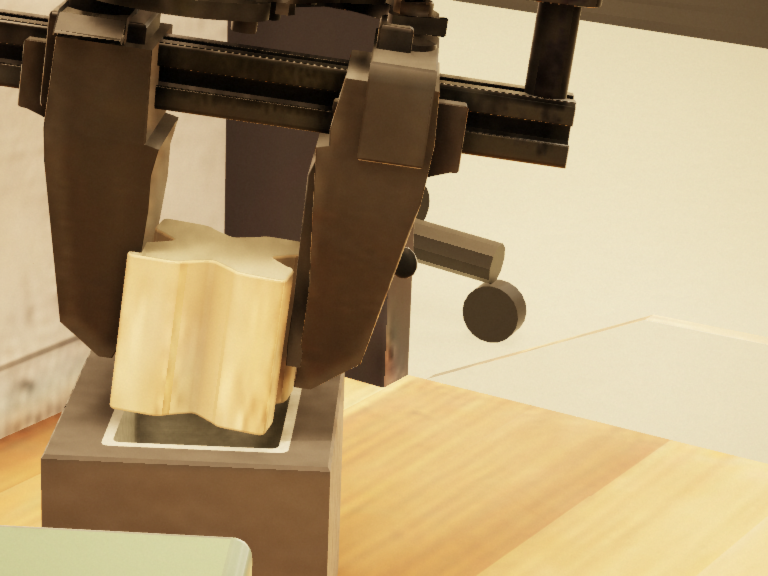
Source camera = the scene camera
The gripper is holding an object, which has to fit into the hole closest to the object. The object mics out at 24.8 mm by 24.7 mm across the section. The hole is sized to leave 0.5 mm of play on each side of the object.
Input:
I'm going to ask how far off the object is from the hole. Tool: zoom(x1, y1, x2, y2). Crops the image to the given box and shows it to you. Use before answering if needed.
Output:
zoom(0, 170, 350, 520)
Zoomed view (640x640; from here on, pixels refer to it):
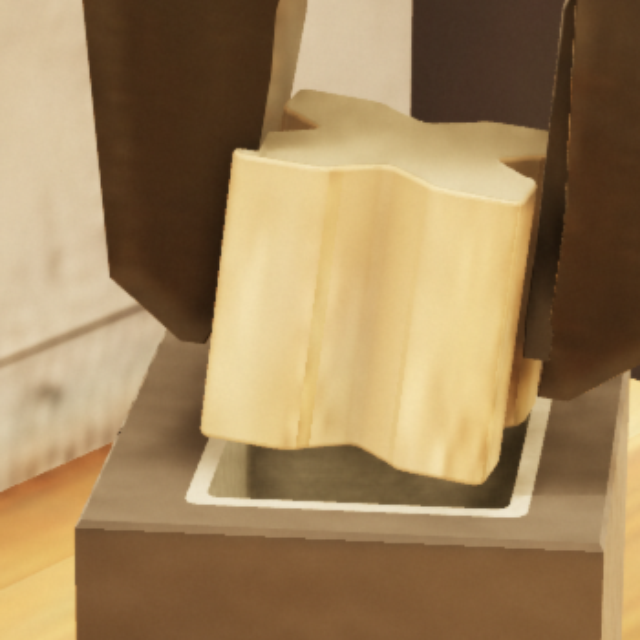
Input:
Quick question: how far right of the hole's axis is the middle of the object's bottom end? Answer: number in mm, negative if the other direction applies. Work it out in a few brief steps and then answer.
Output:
Bottom at (372, 418), hole at (374, 447)
Gap along the axis ≈ 2.8 mm
Pushed straight in, it lands at (372, 449)
Its miss has a component of 2.8 px left
Scale that way ≈ 11.61 px/mm
Offset = 2.8 / 11.61 = 0.2 mm
Final answer: -0.2
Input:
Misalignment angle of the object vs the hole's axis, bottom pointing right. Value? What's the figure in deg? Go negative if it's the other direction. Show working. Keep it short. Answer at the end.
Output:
Bottom at (372, 418)
20 mm back along its center line: (401, 197)
If it were straight, that would be at (375, 198)
The difference has a component of 26.2 px right
At about 11.84 px/mm, that's 26.2 / 11.84 = 2.2 mm
Its rear end leans asin(2.2 / 20) = 6° that way, so its bottom points left
Final answer: -6
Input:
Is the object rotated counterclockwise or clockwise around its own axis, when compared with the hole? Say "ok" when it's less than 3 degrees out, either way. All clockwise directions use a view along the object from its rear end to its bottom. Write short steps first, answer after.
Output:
Across its bottom, its midline runs from (233, 393) to (512, 444)
Matched to the hole, that would run from (230, 398) to (514, 439)
So it's rolled about 6° clockwise
Final answer: Clockwise
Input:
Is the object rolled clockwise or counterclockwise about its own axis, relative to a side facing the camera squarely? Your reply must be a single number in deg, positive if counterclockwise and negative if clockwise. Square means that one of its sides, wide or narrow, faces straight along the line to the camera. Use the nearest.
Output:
-10
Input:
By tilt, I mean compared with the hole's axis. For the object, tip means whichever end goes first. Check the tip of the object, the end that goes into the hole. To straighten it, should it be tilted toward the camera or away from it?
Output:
Away from it
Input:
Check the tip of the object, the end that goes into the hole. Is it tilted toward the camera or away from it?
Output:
Toward the camera
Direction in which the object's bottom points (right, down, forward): [-0.14, 0.95, 0.27]
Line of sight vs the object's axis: 71 degrees
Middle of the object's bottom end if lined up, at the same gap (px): (375, 417)
